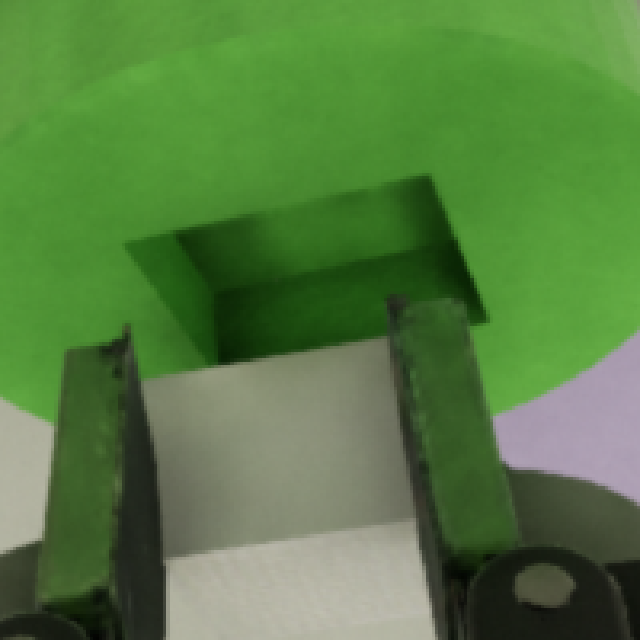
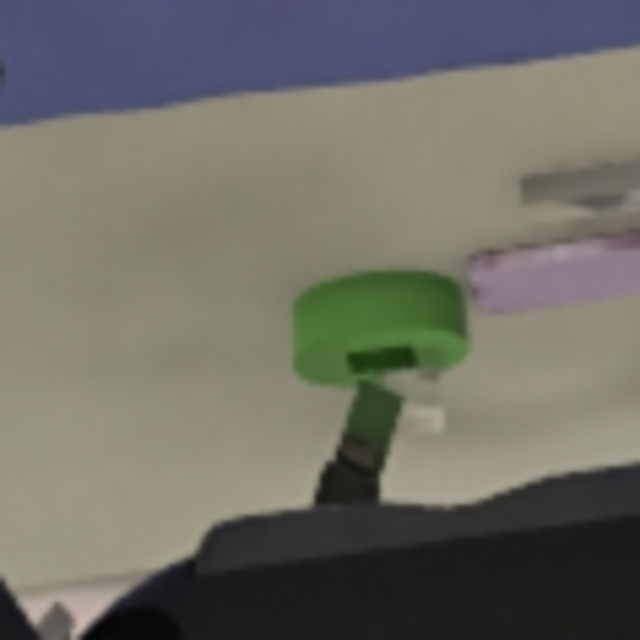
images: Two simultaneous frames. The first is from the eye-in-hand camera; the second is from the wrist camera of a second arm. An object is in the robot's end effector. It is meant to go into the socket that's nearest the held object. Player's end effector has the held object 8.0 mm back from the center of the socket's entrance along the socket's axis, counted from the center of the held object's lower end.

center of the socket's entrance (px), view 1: (315, 284)
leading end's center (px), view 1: (294, 410)
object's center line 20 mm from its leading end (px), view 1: (313, 583)
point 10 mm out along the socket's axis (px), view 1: (326, 363)
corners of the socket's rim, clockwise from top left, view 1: (123, 242), (440, 170), (488, 322), (209, 381)
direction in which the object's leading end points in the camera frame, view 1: [-0.07, -0.72, 0.68]
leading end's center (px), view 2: (410, 379)
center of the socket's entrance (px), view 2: (381, 359)
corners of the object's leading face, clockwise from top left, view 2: (382, 373), (438, 366), (437, 384), (382, 391)
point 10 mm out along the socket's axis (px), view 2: (383, 382)
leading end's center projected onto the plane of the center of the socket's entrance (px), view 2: (408, 360)
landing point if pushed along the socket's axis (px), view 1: (287, 349)
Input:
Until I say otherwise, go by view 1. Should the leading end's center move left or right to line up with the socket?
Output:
right
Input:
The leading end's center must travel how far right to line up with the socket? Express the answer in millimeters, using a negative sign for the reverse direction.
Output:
4.3
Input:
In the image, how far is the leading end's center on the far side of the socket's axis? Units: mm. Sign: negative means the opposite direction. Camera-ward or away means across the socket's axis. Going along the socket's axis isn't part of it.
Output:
13.9
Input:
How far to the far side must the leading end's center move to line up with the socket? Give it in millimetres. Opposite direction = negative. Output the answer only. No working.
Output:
-13.9
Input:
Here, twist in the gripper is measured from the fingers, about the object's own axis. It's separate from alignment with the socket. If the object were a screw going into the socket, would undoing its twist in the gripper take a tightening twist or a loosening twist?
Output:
It would take a tightening twist of 7 degrees.
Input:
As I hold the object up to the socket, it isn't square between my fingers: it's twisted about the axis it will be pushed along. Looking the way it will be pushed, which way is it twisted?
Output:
Counterclockwise
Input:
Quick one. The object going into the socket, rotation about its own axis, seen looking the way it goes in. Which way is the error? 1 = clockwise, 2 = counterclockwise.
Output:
1
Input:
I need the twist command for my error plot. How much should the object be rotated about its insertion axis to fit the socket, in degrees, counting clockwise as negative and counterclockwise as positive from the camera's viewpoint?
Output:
3°
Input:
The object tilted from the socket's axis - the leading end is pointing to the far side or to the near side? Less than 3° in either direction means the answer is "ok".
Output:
ok
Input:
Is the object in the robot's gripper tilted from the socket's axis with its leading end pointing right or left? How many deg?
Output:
0°
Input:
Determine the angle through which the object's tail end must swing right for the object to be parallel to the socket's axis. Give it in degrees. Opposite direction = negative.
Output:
0
